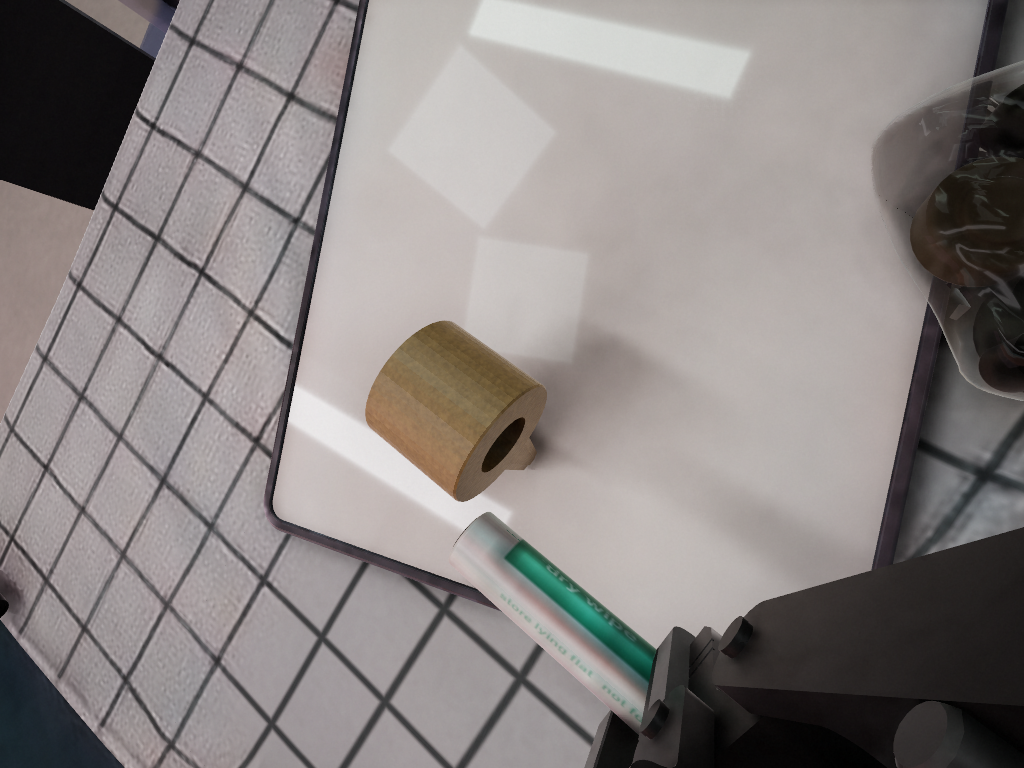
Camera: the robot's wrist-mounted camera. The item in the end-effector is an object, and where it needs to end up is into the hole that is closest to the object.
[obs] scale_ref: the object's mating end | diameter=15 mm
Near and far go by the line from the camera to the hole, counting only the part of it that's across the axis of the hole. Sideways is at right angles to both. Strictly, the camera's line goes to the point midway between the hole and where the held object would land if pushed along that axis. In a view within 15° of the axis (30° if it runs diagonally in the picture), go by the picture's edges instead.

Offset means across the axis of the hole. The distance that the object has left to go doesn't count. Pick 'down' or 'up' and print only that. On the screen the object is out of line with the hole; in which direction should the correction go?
up
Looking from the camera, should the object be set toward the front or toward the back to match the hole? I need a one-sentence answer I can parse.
It should be set toward the back.
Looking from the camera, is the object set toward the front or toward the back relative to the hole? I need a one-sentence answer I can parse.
It is set toward the front.
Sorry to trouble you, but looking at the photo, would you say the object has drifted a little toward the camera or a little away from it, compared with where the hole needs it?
toward
